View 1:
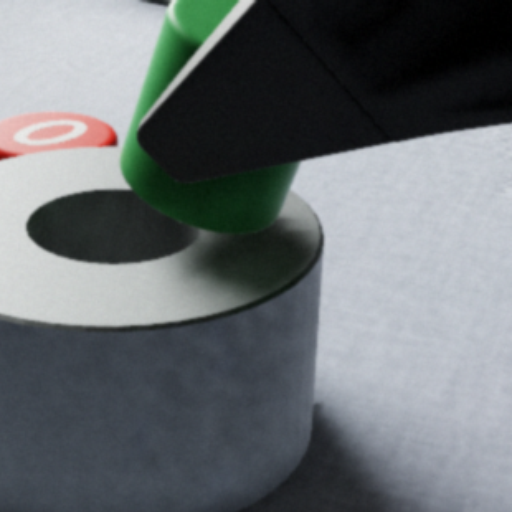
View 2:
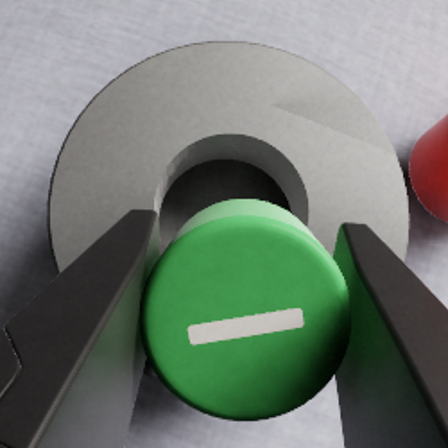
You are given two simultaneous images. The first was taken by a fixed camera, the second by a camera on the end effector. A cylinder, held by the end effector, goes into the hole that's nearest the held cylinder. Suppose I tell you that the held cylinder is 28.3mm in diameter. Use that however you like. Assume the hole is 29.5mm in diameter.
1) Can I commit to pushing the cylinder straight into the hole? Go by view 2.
No. Swing the cylinder's top 5° right and 17° up in the image, pivoting on its leading end. Move the cylinder 1.4 mm left and 14.1 mm up in the image. Then guide it straight in.
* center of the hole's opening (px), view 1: (115, 224)
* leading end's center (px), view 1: (199, 188)
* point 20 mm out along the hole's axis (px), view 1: (112, 112)
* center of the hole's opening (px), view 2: (232, 207)
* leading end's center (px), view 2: (243, 278)
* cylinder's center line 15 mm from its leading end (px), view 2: (244, 299)
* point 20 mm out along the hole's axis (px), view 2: (242, 181)
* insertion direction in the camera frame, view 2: [0.00, 0.05, 1.00]
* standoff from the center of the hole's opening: 6.5 mm
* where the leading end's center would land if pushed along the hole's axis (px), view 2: (240, 281)
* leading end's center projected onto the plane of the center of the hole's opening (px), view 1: (198, 223)
